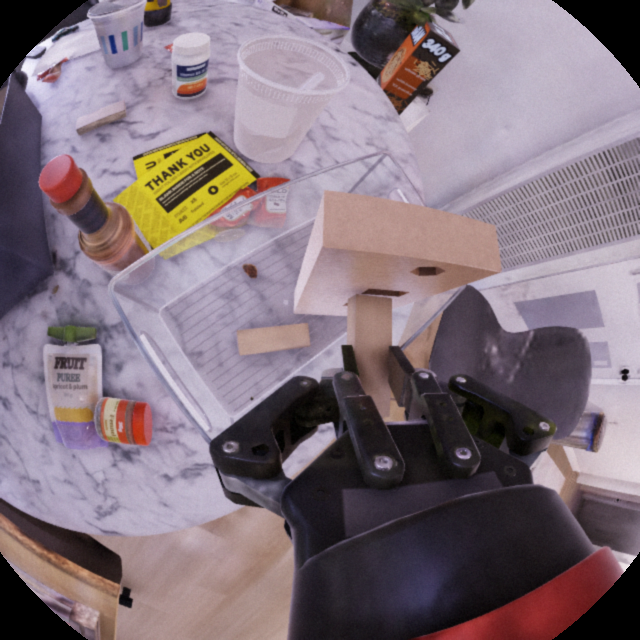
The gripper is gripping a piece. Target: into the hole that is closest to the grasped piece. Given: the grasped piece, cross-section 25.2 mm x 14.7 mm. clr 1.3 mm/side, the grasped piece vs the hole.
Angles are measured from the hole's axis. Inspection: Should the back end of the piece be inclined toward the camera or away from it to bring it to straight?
The back end should be inclined 2° away from the camera.
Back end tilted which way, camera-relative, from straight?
Toward the camera.
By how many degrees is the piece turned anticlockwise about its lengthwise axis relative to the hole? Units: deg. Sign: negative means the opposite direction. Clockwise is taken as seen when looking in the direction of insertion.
-6
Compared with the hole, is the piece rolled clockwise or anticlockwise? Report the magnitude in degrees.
clockwise, 6 degrees
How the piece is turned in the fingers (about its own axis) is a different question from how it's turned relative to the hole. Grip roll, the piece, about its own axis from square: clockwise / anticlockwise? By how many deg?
clockwise, 14 degrees
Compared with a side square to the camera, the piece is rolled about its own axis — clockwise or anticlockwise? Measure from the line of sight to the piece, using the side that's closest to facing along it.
clockwise
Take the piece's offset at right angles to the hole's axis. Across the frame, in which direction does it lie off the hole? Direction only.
left
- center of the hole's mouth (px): (385, 292)
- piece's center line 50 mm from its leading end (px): (368, 376)
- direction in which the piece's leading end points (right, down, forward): [0.03, -0.99, 0.14]
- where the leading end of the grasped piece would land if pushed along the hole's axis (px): (369, 292)
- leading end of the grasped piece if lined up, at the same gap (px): (385, 298)
